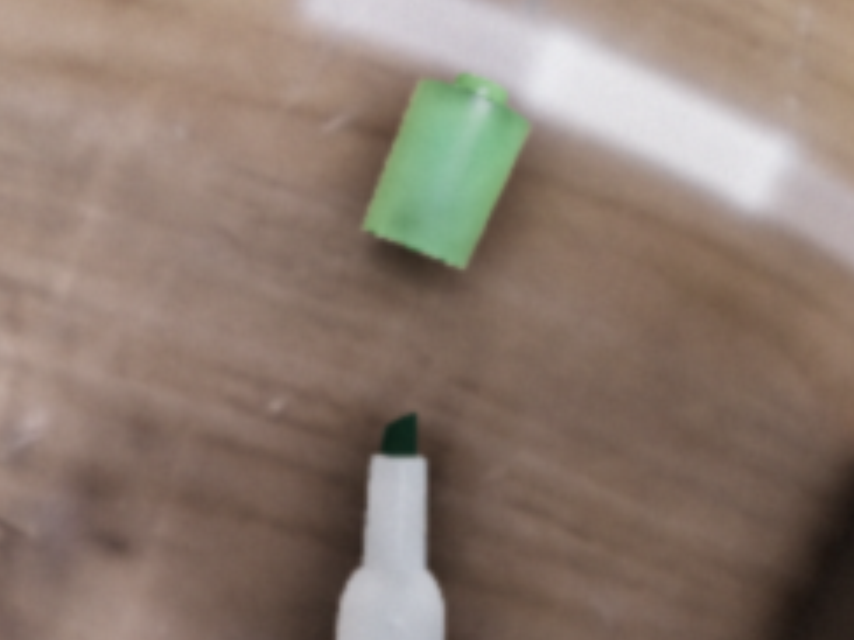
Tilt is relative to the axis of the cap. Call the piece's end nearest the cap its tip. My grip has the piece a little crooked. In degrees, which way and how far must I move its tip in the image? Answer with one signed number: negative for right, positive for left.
-20°

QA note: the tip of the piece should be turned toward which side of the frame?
Right

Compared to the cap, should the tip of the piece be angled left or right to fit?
Right.

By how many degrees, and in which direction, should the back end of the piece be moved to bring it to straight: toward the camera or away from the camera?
8°, away from the camera

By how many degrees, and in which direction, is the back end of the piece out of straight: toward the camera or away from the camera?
8°, toward the camera

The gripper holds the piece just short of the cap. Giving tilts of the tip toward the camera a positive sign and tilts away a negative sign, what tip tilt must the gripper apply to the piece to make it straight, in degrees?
+8°

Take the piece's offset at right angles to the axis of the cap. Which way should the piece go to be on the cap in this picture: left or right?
left

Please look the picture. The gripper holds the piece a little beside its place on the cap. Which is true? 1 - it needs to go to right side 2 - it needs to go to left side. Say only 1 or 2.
2

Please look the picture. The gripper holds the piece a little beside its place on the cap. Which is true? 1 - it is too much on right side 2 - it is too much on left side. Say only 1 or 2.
1
